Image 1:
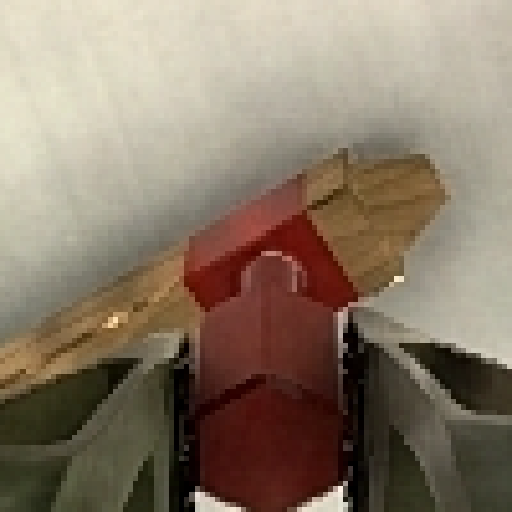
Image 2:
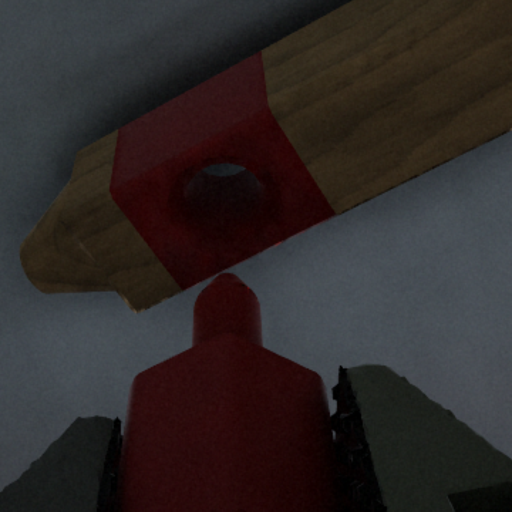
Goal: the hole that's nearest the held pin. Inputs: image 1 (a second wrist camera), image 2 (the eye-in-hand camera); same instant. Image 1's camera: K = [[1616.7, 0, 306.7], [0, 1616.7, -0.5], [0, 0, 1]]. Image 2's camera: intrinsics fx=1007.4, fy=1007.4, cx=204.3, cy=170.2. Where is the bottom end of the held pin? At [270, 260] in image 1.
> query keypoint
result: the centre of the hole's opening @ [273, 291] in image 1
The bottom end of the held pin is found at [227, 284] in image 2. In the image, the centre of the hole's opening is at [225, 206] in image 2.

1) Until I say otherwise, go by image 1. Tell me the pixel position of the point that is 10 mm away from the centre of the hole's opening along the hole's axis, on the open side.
[271, 323]

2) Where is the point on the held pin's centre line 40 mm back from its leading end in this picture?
[268, 432]

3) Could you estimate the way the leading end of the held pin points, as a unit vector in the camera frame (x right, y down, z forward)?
[-0.02, -0.32, 0.95]

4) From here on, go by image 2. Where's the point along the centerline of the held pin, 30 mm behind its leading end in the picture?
[228, 478]

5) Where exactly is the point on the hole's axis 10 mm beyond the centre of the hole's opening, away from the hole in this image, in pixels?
[226, 258]

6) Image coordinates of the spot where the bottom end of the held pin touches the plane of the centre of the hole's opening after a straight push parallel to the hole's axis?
[226, 257]

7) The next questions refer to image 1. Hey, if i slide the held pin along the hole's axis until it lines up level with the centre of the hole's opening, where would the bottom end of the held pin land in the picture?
[271, 245]

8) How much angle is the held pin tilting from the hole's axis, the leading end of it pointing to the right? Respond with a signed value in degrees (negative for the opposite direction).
-1

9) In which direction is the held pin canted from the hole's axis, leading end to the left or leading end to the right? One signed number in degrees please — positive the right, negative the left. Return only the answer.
-1

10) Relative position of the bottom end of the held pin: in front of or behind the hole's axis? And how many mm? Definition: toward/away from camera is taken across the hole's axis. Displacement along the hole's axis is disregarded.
in front, 7 mm

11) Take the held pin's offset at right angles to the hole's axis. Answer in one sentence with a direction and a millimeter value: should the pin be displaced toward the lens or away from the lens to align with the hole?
It should be displaced 7 mm away from the lens.

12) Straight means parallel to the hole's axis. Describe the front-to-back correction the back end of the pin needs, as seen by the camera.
Leaning toward the camera

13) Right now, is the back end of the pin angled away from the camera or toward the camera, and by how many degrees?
Away from the camera, 4 degrees

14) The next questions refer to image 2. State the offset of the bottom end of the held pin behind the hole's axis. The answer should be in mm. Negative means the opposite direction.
7
